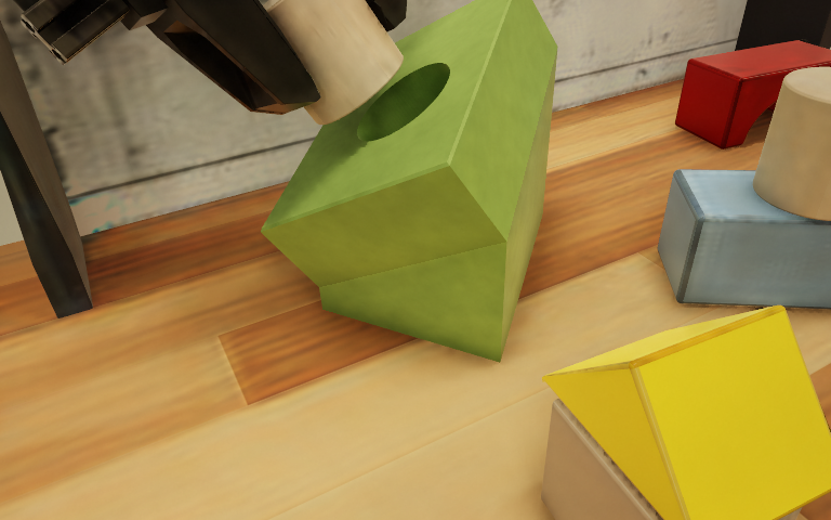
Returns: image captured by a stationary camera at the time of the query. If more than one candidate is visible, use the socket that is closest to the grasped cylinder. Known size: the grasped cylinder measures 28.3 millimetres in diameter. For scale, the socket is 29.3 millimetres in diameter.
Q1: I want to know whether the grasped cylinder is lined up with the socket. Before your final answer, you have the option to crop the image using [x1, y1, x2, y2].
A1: [250, 0, 490, 240]
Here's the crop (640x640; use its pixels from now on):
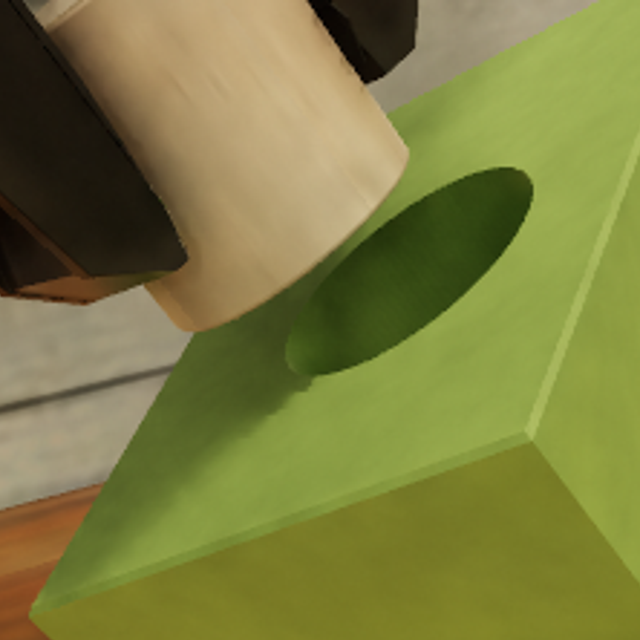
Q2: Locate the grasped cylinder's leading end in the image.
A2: x=292, y=240
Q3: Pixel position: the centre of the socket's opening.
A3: x=405, y=269
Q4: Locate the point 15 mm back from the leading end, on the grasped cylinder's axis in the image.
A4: x=195, y=110
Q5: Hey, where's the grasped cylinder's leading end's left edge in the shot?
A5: x=178, y=328
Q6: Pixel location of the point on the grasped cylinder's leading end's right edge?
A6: x=408, y=149
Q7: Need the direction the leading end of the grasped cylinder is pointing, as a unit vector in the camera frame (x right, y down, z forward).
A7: [0.56, 0.68, 0.47]
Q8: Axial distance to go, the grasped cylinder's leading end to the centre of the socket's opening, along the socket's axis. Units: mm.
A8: 7.6 mm
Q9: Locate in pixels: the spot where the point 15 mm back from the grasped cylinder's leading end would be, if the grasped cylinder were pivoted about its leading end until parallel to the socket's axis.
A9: x=193, y=114
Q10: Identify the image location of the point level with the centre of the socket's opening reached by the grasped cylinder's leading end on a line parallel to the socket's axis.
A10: x=339, y=299
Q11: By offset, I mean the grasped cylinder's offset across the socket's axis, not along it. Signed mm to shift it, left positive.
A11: -6.9 mm
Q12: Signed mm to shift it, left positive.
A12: -6.9 mm
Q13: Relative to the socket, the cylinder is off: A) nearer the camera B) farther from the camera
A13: B
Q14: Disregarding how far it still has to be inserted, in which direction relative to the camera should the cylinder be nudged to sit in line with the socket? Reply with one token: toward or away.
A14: toward
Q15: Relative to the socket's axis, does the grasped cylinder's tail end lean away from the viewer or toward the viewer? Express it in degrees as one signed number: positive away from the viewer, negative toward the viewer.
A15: 3.8
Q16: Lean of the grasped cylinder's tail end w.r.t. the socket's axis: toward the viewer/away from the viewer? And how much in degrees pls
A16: 3.8 degrees away
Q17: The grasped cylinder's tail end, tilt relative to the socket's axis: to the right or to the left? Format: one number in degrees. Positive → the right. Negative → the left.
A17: 1.6
